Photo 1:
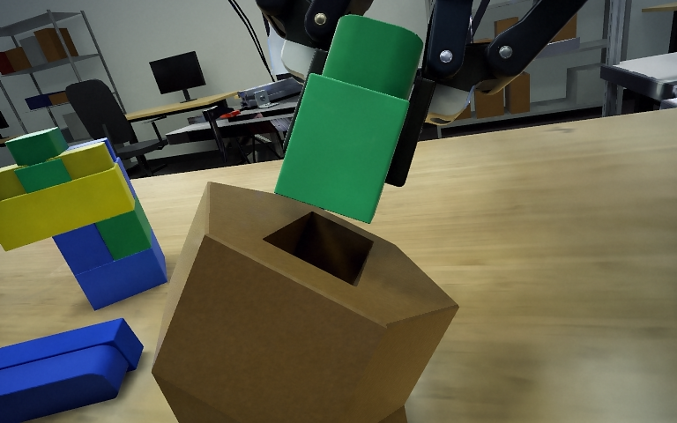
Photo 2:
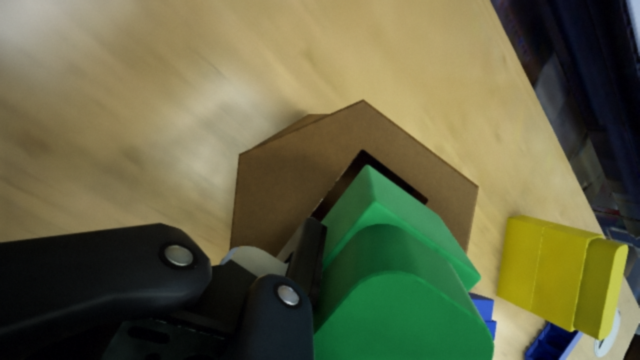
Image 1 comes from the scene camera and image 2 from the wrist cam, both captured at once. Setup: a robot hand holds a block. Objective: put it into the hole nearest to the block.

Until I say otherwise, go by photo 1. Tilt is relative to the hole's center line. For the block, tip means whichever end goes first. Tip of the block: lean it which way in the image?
Left
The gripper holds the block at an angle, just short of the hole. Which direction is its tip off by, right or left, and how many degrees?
Right, 7 degrees
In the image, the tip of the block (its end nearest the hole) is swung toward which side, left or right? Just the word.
right
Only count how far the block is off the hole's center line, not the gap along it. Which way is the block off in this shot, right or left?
It's off to the left.
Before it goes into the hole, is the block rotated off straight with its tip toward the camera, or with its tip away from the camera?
It's rotated with its tip toward the camera.
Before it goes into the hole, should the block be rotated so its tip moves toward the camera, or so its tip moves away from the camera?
It should be rotated so its tip moves away from the camera.
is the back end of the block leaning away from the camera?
yes
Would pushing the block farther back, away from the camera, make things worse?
Yes
